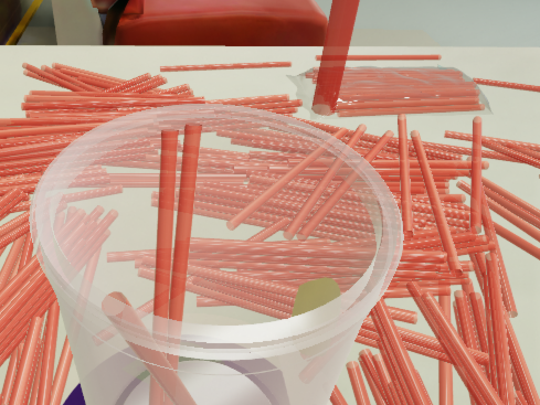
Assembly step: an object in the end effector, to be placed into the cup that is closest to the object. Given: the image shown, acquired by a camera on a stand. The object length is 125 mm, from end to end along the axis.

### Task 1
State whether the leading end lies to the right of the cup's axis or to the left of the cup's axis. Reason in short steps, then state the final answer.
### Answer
Leading end at (323, 109), cup at (214, 189)
Gap along the axis ≈ 23.9 mm
Pushed straight in, it lands at (307, 189)
Its miss has a component of 91.9 px to the right
Scale that way ≈ 3.88 px/mm
Offset = 91.9 / 3.88 = 23.7 mm
Answer: right

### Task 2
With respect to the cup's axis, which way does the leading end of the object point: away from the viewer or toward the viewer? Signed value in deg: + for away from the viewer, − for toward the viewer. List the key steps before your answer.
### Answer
If it were straight, the object would be seen about 62° from end-on
It's seen about 61° from end-on
Its tail end leans 62 - 61 = 1° toward the viewer, so its leading end points away from the viewer
Answer: 1

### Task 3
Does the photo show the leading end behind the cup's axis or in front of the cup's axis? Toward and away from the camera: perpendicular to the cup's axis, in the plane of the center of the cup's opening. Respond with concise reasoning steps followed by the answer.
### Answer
Leading end at (323, 109), cup at (214, 189)
Gap along the axis ≈ 23.9 mm
Pushed straight in, it lands at (307, 189)
Its miss has a component of 13.1 px away from the viewer
Scale that way ≈ 2.35 px/mm
Offset = 13.1 / 2.35 = 5.6 mm
Answer: behind

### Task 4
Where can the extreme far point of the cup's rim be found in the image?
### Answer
(234, 111)

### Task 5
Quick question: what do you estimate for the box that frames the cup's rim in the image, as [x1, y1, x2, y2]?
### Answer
[49, 110, 383, 324]

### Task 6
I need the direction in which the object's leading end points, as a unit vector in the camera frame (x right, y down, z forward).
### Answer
[-0.03, 0.82, 0.58]

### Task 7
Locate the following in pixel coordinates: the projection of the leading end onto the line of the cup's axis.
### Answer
(220, 109)
